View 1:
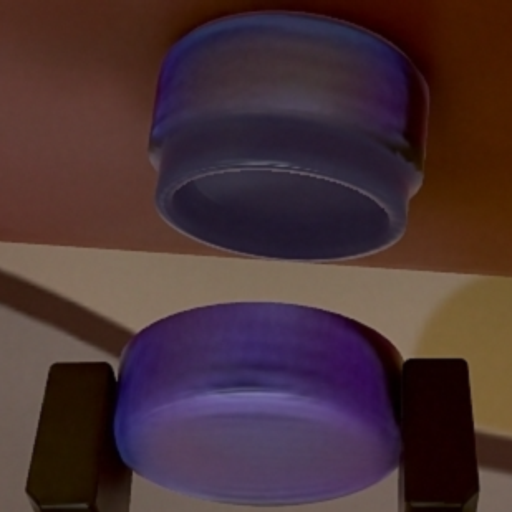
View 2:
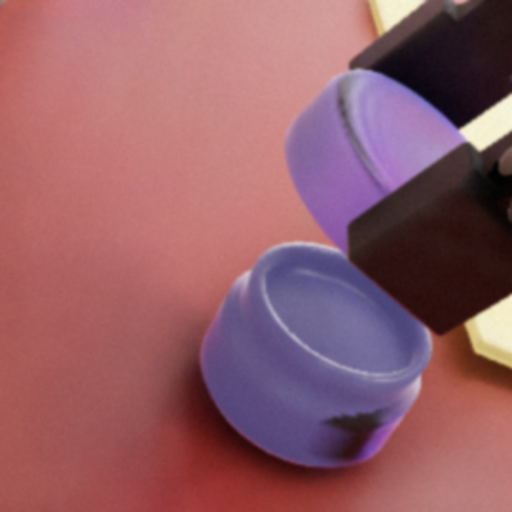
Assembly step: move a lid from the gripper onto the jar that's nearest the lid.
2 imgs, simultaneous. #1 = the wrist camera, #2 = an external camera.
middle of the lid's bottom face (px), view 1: [262, 376]
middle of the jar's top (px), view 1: [280, 218]
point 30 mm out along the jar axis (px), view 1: [254, 456]
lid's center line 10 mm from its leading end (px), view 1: [260, 450]
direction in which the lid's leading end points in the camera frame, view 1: [0.02, -0.89, 0.46]
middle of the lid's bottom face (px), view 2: [379, 203]
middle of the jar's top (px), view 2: [344, 308]
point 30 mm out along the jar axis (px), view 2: [436, 157]
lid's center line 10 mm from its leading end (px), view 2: [425, 161]
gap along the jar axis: 19.4 mm
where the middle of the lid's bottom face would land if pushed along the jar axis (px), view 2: [323, 299]
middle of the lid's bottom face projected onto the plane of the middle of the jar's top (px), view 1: [278, 228]
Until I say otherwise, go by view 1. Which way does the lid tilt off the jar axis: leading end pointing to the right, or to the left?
left
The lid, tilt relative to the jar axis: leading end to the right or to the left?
left
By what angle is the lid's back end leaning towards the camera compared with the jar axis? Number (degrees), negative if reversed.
+14
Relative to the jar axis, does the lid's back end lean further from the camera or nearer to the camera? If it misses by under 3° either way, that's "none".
nearer
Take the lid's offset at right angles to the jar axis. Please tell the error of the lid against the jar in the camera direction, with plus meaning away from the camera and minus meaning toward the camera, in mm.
+3.7 mm
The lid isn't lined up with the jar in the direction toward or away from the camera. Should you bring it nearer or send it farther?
Nearer
